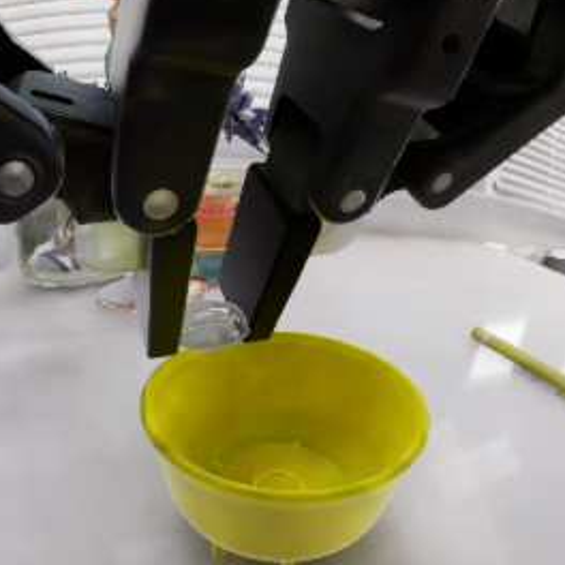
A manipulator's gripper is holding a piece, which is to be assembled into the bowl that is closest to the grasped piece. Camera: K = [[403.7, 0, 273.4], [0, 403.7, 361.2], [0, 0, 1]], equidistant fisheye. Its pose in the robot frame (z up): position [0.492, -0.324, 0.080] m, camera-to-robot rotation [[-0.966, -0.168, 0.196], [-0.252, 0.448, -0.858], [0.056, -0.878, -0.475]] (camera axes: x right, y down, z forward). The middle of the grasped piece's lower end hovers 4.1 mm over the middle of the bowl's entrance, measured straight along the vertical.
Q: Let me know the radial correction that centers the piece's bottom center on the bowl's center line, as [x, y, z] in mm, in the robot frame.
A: [-21.0, 8.8, 0.0]

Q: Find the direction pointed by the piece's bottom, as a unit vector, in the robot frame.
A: [-0.04, 0.05, -1.00]

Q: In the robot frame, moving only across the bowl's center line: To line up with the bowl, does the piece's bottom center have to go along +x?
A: No

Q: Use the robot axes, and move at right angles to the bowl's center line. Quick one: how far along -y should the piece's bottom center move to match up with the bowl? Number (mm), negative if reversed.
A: -8.8

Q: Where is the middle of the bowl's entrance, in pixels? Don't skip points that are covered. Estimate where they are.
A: (287, 388)

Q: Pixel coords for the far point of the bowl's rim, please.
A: (278, 332)

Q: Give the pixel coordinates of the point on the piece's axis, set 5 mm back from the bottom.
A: (207, 317)

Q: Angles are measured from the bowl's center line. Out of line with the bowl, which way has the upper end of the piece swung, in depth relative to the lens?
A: Away from the lens

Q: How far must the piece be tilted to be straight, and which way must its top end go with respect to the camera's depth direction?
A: 3 degrees, top end toward the camera

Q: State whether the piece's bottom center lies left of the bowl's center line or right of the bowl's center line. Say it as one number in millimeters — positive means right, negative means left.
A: -17.4

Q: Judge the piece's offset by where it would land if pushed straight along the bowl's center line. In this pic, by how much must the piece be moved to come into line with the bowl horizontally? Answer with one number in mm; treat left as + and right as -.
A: -17.4 mm

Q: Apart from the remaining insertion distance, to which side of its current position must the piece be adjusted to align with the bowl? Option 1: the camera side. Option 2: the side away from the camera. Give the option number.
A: 1

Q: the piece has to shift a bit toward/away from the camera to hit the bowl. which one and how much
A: toward, 14.7 mm

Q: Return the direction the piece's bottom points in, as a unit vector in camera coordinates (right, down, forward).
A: [-0.03, 0.90, 0.43]

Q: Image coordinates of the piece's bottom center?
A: (208, 337)

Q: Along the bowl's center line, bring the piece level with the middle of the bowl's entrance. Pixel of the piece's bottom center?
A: (208, 353)
